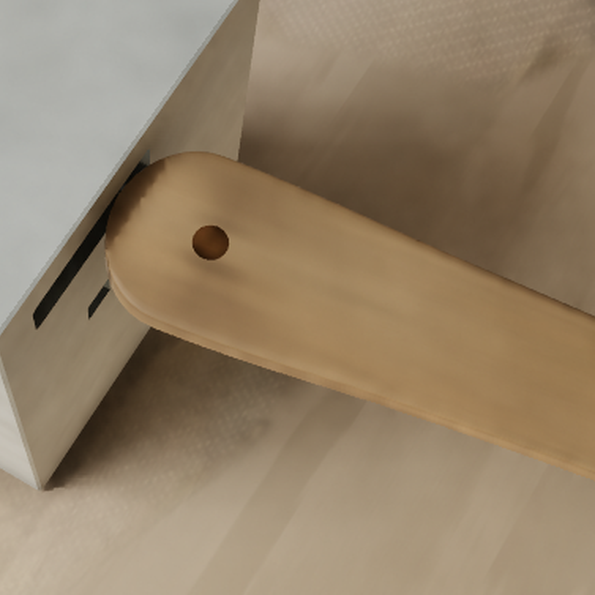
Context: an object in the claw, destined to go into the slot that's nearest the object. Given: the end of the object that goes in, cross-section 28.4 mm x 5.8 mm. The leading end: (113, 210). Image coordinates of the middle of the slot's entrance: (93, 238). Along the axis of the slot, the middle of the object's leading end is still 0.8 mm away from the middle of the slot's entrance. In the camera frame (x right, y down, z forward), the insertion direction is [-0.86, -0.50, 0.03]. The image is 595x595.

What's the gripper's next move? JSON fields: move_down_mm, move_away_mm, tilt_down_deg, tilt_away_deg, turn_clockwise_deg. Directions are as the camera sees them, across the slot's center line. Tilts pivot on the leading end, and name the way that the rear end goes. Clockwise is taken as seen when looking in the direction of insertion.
{"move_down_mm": 5.1, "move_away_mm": 1.8, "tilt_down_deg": 9, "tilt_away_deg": -5, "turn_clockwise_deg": 1}
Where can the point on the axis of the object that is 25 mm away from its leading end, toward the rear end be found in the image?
(266, 272)
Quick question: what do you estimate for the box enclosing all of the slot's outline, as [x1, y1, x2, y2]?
[32, 146, 150, 331]
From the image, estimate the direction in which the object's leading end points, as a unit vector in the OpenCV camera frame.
[-0.92, -0.37, -0.07]
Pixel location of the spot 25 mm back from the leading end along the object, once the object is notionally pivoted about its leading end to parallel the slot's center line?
(254, 293)
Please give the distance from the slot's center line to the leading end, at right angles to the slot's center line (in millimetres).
5.4
